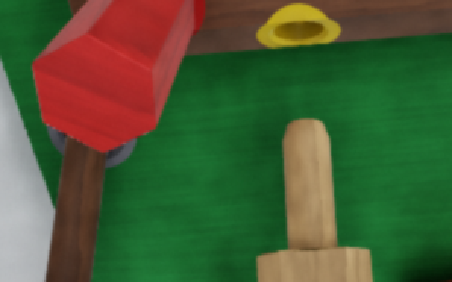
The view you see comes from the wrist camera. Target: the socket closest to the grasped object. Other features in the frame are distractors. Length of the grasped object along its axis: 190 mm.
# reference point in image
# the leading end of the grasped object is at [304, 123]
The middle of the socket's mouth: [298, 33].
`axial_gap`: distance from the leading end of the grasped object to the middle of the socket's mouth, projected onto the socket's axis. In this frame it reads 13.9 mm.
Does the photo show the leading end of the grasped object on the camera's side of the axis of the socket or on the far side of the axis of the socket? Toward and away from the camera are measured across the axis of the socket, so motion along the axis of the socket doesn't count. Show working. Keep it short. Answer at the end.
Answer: Leading end at [304, 123], socket at [298, 33]
Gap along the axis ≈ 13.9 mm
Pushed straight in, it lands at [300, 47]
Its miss has a component of 14.1 px away from the camera
Scale that way ≈ 2.27 px/mm
Offset = 14.1 / 2.27 = 6.2 mm
=> Far side
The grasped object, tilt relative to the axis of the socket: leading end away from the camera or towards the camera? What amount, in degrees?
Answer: Away, 4°
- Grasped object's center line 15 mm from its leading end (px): [310, 209]
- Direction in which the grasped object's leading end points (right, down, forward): [-0.05, -0.96, 0.27]
